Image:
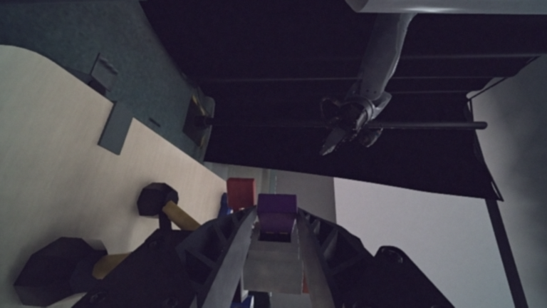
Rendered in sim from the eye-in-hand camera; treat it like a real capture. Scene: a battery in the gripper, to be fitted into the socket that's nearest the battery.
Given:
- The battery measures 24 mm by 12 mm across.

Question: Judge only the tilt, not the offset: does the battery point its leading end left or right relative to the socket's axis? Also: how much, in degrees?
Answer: 0 degrees

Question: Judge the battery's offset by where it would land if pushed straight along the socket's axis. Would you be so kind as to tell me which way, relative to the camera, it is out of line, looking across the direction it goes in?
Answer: Away from the camera

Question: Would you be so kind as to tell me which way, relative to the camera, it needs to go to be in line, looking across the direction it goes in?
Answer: Toward the camera

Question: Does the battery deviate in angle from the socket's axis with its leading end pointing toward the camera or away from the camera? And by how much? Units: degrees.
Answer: Away, 37 degrees

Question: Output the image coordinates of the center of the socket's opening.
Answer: [274, 235]

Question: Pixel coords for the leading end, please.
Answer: [277, 225]

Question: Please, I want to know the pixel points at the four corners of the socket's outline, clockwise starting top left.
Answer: [259, 228], [290, 230], [291, 243], [257, 240]

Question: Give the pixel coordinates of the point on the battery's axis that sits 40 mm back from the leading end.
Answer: [277, 208]

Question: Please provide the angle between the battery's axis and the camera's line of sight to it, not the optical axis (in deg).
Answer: 15 degrees

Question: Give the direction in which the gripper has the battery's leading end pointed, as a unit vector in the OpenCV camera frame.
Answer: [0.02, 0.59, 0.80]

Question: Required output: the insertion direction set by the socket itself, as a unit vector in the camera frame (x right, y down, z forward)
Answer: [-0.01, 0.96, 0.28]

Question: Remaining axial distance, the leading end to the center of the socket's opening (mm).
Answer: 4.7 mm

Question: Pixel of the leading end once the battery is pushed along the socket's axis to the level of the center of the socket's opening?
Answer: [277, 230]
